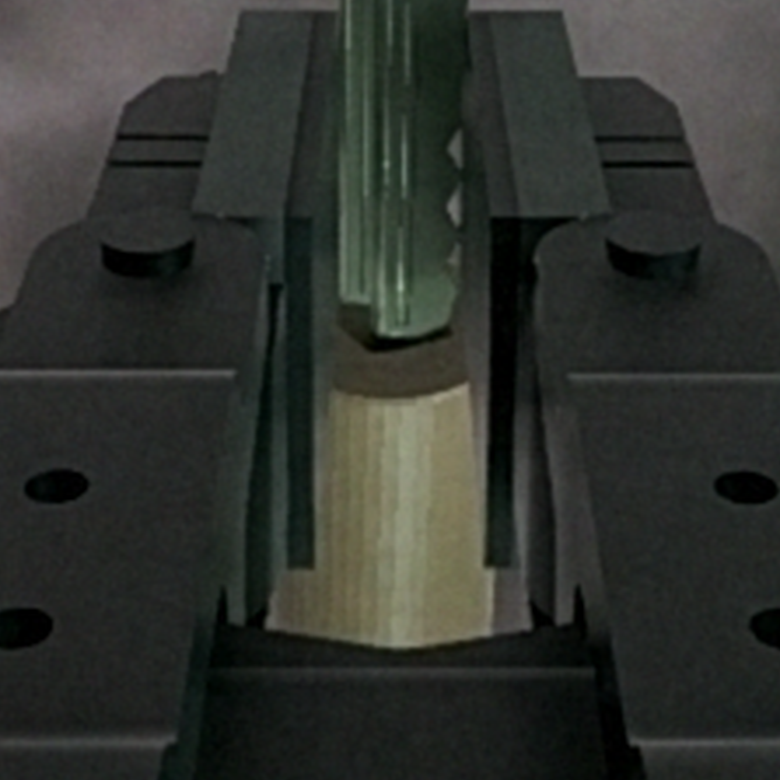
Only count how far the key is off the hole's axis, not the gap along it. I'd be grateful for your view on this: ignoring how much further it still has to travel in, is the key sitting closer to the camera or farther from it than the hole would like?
closer

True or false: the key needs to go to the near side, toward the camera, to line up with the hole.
False

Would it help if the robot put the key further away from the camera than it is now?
Yes
